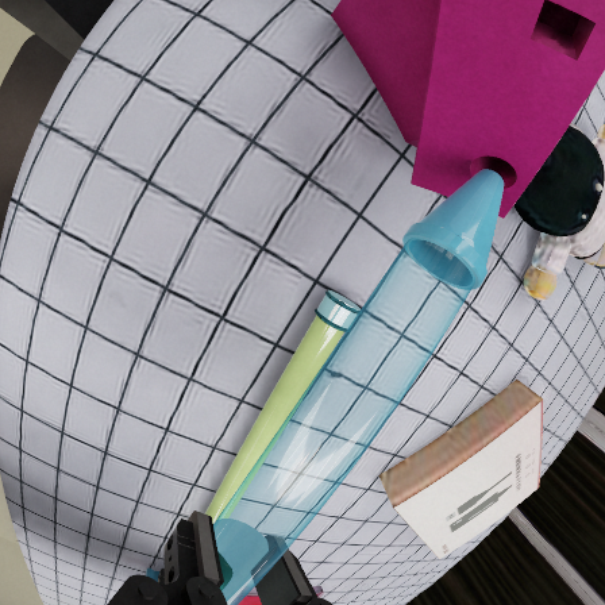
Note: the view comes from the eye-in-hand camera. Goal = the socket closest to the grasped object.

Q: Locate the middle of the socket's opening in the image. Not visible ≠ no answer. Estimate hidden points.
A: (493, 173)
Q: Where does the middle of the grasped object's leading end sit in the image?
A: (492, 178)
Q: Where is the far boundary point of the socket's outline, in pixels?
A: (490, 187)
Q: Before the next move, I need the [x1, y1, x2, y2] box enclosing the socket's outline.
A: [469, 155, 516, 189]
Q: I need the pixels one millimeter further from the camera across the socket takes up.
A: 1.5
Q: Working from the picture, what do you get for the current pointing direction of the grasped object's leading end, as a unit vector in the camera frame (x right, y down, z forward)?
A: [0.56, -0.82, 0.06]
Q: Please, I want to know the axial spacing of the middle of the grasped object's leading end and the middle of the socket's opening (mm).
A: 6 mm
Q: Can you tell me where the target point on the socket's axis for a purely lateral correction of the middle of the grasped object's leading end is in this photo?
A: (491, 183)
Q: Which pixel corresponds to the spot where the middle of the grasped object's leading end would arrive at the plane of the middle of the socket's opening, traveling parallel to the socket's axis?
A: (494, 167)
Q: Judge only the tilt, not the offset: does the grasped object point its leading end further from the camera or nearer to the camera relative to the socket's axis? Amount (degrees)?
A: nearer, 1°
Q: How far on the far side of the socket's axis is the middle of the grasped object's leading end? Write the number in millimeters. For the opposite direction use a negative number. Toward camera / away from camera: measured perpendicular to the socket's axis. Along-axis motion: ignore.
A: -4
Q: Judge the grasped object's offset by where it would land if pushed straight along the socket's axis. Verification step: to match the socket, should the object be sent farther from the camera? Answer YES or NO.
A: YES
